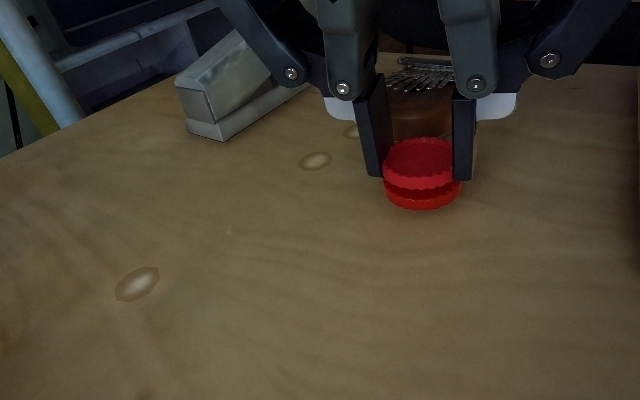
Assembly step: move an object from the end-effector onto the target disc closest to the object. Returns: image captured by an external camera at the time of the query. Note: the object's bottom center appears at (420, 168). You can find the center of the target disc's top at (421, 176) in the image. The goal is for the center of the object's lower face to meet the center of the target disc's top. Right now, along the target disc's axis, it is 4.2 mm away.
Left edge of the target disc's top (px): (382, 178)
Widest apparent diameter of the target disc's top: 78 px
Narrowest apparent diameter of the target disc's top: 44 px
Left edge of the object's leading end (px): (382, 170)
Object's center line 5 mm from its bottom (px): (420, 157)
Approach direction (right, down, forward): [0.19, 0.78, 0.60]
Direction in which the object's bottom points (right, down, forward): [0.19, 0.79, 0.58]
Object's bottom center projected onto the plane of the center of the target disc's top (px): (421, 176)
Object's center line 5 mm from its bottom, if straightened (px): (420, 157)
